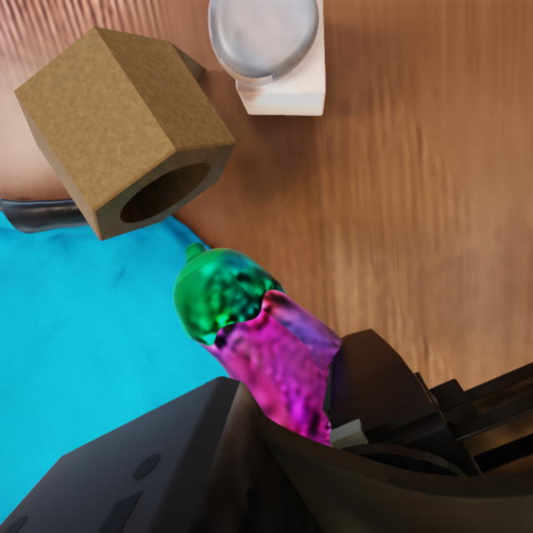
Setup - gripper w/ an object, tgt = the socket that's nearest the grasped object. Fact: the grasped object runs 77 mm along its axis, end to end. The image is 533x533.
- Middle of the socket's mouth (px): (167, 193)
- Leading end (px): (190, 244)
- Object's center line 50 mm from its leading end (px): (293, 398)
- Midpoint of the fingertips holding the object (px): (302, 389)
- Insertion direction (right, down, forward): [-0.55, -0.83, 0.02]
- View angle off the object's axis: 81 deg

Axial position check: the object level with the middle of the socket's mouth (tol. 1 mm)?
No
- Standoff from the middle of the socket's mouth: 16.9 mm
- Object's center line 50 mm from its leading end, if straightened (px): (293, 399)
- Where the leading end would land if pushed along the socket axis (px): (156, 193)

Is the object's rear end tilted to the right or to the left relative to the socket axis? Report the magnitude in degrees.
0 deg

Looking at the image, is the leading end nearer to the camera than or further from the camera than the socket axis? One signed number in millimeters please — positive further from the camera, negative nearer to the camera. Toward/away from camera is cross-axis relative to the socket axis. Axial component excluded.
-5.3

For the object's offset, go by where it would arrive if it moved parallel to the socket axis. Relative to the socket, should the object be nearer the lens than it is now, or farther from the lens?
Farther

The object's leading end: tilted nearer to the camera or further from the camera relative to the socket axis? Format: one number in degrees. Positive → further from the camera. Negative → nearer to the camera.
-1

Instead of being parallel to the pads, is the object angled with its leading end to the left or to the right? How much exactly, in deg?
Left, 4 deg

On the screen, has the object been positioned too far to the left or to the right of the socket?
It has been positioned too far to the left.

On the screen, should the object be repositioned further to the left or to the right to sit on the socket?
It should be repositioned further to the right.
